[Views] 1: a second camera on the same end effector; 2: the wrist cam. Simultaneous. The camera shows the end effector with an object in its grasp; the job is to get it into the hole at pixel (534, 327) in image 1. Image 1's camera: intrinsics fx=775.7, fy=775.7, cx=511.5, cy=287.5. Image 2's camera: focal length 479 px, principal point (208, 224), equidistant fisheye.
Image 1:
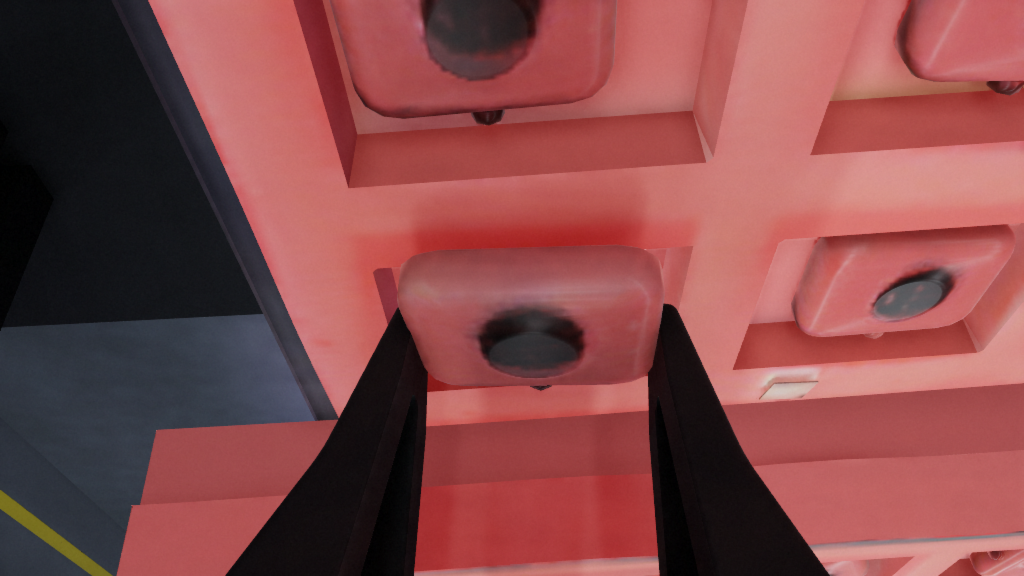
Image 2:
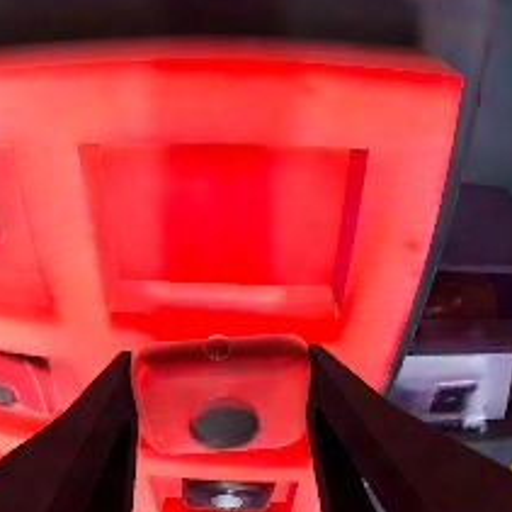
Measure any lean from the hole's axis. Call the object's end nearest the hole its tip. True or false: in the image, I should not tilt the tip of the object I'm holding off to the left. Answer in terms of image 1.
False

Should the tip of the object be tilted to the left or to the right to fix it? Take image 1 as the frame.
The tip should be tilted to the left.

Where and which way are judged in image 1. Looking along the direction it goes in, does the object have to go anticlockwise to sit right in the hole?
No

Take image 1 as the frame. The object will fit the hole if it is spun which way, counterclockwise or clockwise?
clockwise

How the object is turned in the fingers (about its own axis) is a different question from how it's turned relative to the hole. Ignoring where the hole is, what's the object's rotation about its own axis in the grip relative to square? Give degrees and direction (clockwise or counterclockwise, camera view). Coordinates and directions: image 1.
3° counterclockwise

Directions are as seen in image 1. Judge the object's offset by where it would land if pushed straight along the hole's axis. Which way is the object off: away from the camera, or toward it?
toward

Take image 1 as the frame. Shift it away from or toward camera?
Away

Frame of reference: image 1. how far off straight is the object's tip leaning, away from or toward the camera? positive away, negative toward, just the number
-5°

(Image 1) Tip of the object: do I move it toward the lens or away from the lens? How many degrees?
Away from the lens, 5°

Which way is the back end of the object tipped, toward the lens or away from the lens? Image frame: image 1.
Away from the lens
